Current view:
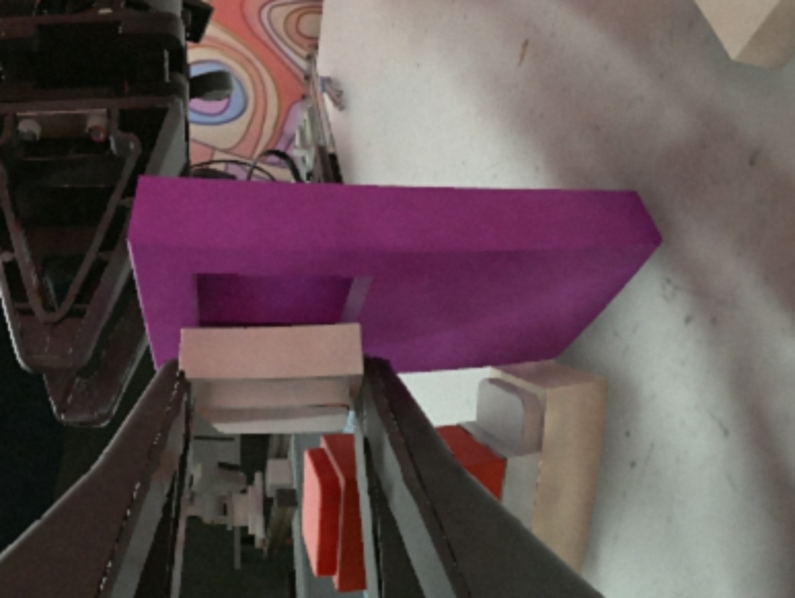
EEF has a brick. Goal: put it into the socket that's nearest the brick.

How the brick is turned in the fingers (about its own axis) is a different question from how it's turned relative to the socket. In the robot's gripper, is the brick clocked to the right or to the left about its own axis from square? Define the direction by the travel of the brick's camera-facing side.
Left
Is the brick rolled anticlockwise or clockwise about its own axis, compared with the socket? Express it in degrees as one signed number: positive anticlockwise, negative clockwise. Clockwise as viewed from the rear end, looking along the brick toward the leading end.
10
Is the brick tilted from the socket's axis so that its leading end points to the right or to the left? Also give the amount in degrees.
Right, 1°
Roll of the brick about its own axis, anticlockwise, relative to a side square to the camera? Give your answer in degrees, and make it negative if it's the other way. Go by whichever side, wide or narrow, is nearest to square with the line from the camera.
4
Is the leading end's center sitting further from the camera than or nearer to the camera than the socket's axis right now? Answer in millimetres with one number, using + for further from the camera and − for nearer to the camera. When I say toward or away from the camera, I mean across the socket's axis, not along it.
2.9
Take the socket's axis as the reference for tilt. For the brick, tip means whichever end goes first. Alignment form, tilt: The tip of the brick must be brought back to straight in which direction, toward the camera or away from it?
The tip must be brought back 8° away from the camera.
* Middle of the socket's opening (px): (276, 320)
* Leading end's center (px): (276, 353)
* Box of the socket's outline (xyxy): [191, 272, 373, 354]
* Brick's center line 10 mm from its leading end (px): (276, 401)
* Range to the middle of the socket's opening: 11.3 cm
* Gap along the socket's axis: 6.2 mm
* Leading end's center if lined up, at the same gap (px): (277, 347)
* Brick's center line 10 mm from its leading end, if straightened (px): (278, 399)
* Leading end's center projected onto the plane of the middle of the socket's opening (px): (275, 327)
